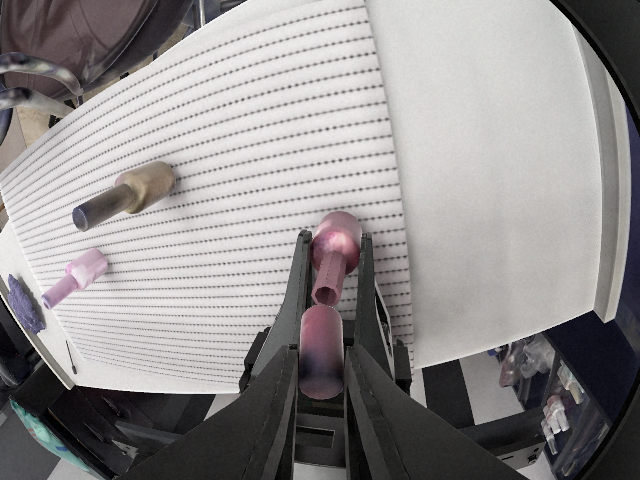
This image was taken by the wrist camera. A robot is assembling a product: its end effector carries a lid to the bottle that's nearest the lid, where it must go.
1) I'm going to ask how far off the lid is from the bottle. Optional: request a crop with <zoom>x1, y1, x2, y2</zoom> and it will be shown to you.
<zoom>240, 240, 390, 390</zoom>
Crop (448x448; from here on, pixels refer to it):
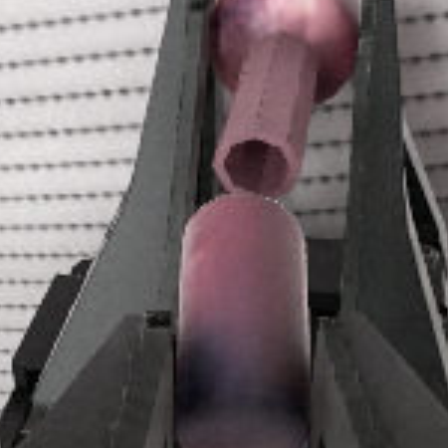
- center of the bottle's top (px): (256, 167)
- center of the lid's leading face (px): (243, 240)
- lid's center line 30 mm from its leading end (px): (243, 413)
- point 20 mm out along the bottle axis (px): (235, 262)
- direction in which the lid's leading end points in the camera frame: [0.01, -0.39, 0.92]
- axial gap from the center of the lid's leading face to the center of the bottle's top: 10 mm
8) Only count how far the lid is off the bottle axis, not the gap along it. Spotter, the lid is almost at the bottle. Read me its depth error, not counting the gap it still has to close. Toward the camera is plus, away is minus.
-5 mm
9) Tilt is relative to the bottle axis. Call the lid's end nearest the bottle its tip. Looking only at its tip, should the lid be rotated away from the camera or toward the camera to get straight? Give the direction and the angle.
Toward the camera, 3°
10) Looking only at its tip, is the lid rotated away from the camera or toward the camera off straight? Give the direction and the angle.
Away from the camera, 3°
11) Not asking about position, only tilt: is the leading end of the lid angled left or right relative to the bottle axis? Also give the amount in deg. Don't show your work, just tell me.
left, 8°
